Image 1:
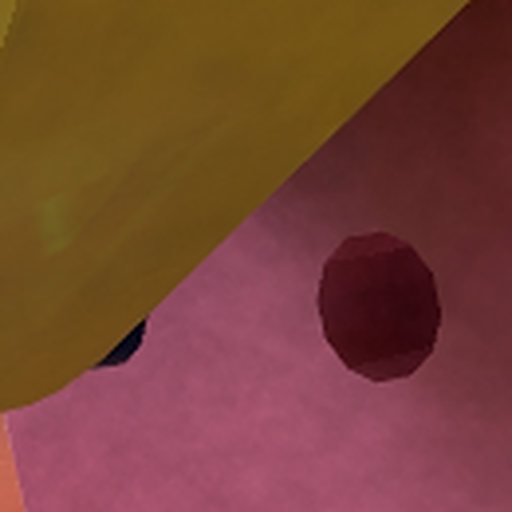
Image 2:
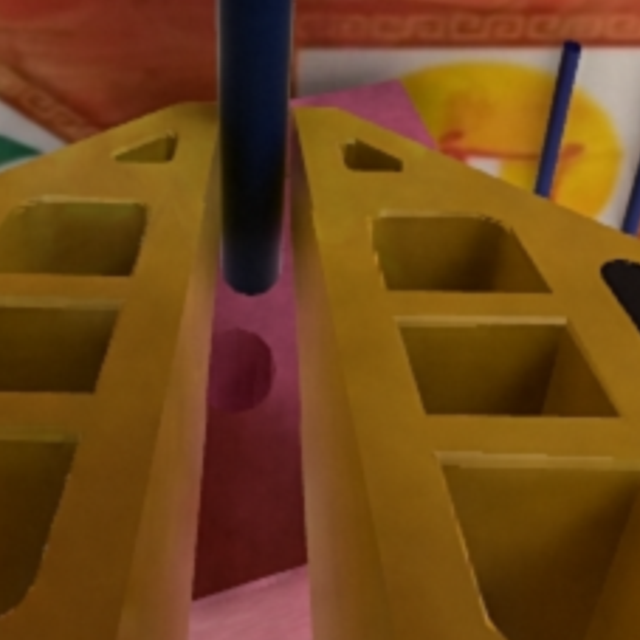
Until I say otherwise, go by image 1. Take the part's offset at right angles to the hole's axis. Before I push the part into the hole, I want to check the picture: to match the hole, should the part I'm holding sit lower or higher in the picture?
lower
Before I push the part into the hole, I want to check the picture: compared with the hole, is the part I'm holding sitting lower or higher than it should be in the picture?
higher
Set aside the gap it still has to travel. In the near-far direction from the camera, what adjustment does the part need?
Move it nearer the camera.
